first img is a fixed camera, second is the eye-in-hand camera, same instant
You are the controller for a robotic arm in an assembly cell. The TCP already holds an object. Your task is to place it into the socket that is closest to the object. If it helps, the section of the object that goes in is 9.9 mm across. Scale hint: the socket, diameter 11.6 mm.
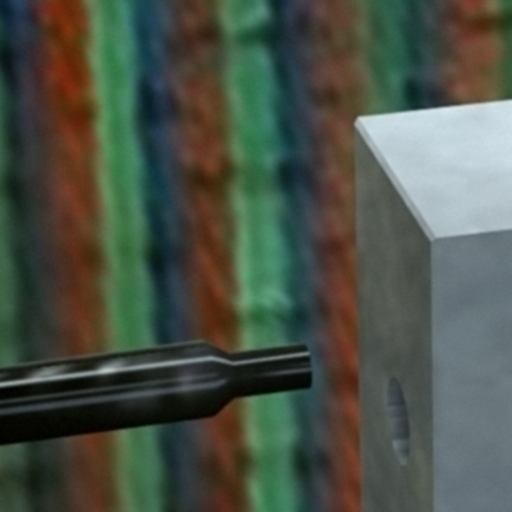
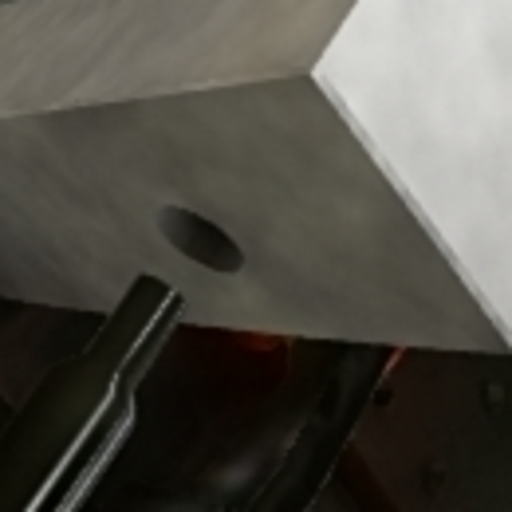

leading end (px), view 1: (306, 365)
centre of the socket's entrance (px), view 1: (398, 420)
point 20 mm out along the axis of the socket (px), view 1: (247, 439)
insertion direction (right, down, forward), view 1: [0.97, -0.12, 0.23]
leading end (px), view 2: (161, 292)
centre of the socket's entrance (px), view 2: (199, 240)
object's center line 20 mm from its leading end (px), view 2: (50, 455)
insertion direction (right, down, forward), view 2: [0.50, -0.66, 0.55]
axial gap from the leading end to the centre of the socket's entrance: 11 mm
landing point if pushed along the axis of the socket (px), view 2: (216, 211)
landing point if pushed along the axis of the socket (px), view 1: (388, 355)

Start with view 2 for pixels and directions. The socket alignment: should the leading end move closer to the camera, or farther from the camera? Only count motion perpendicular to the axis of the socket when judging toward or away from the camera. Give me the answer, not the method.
farther

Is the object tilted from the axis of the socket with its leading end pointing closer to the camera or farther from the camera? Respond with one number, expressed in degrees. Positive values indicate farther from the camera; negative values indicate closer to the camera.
0
